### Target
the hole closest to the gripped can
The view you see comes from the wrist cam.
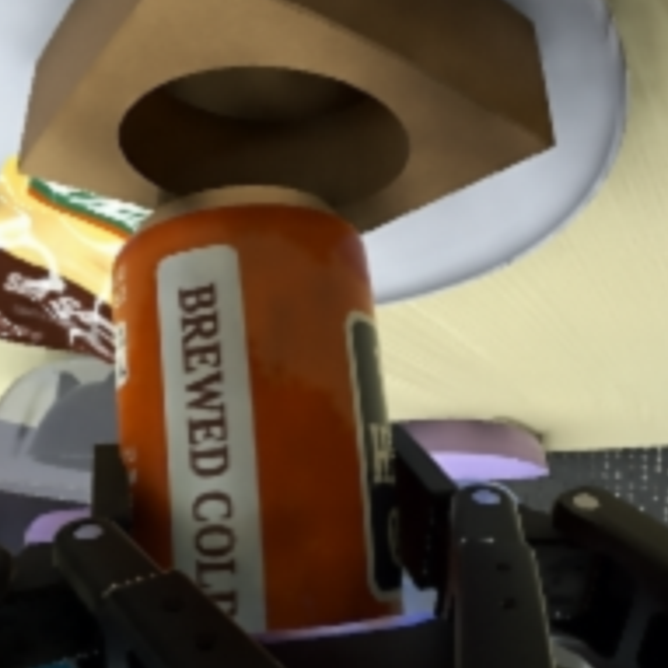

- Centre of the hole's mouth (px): (263, 151)
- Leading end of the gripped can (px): (235, 229)
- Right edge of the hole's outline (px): (407, 163)
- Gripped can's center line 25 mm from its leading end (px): (246, 334)
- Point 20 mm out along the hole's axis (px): (260, 243)
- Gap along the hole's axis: 5.8 mm
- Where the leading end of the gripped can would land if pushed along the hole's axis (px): (236, 207)
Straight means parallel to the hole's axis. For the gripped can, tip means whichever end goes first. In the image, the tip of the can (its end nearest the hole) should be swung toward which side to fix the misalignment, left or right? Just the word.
right
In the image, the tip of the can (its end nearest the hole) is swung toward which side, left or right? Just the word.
left
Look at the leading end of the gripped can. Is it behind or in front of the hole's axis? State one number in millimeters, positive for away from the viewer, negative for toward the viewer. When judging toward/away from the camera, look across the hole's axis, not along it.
26.6
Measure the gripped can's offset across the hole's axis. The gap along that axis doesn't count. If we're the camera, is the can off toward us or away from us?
away from us
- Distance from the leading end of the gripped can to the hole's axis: 27.2 mm
